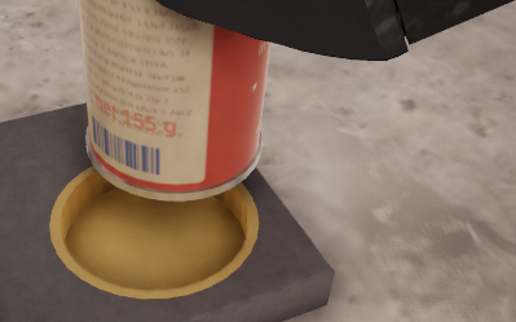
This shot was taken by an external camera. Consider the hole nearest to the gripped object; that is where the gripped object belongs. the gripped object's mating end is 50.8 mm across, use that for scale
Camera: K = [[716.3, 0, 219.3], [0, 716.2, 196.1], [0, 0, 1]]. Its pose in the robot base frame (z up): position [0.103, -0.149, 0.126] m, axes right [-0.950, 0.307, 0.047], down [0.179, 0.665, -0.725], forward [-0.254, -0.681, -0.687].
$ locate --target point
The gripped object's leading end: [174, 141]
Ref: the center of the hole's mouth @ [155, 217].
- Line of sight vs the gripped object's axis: 51°
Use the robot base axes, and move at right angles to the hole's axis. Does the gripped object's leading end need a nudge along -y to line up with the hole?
No
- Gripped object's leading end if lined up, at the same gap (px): [155, 196]
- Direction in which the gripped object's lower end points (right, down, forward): [-0.06, 0.72, 0.69]
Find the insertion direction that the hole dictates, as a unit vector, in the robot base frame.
[0.00, 0.00, -1.00]
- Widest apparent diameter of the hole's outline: 188 px
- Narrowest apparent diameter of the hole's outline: 133 px
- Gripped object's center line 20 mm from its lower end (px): [175, 84]
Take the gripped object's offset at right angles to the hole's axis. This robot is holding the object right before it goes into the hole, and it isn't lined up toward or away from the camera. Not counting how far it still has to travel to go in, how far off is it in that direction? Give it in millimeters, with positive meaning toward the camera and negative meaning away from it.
-23.4 mm
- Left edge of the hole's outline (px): [60, 217]
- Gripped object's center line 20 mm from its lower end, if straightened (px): [174, 84]
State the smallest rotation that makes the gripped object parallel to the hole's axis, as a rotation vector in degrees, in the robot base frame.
[1, 1, 0]
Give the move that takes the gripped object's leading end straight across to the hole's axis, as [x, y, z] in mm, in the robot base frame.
[11.2, 21.3, 0.0]
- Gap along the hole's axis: 7.8 mm
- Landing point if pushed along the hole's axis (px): [174, 161]
